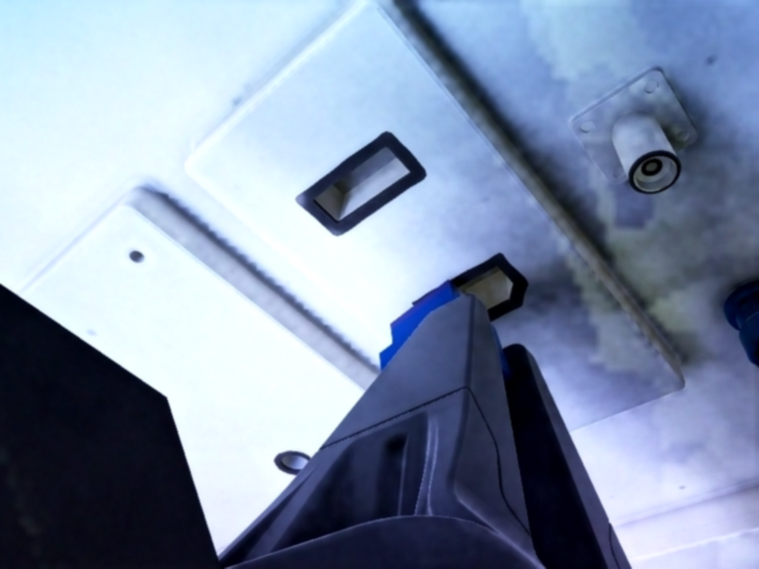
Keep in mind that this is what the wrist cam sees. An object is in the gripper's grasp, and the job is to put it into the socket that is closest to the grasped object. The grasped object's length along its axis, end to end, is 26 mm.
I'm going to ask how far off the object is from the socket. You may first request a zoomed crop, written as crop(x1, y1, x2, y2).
crop(320, 170, 560, 410)
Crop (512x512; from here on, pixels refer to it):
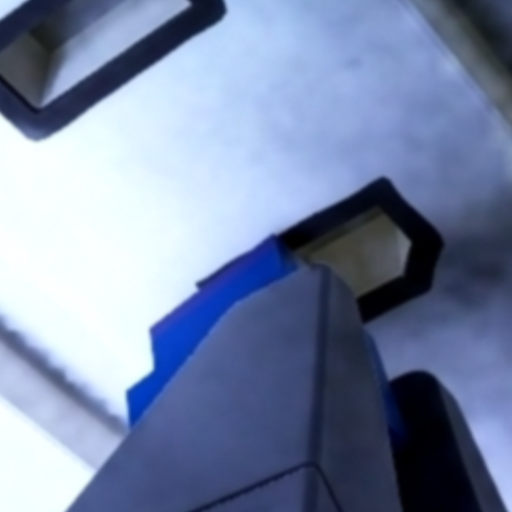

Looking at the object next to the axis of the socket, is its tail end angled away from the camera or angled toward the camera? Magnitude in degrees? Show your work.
If it were straight, the object would be seen about 44° from end-on
It's seen about 36° from end-on
Its tail end leans 44 - 36 = 8° toward the camera, so its leading end points away from the camera
Answer: Toward, 8 deg

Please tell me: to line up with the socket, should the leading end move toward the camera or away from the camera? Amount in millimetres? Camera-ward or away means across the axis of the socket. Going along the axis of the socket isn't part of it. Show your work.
Leading end at (235, 304), socket at (329, 276)
Gap along the axis ≈ 3.1 mm
Pushed straight in, it lands at (235, 283)
Its miss has a component of 6.1 px away from the camera
Scale that way ≈ 7.08 px/mm
Offset = 6.1 / 7.08 = 0.9 mm
Answer: Toward, 0.9 mm

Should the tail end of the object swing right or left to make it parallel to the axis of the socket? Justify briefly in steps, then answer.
Leading end at (235, 304)
10 mm back along its center line: (248, 364)
If it were straight, that would be at (233, 375)
The difference has a component of 15.5 px right
At about 10.36 px/mm, that's 15.5 / 10.36 = 1.5 mm
Its tail end leans asin(1.5 / 10) = 9° that way, so its leading end points left
Answer: Left

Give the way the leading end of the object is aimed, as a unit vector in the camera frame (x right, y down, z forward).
[-0.06, -0.54, 0.84]

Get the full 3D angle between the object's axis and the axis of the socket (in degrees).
12 deg
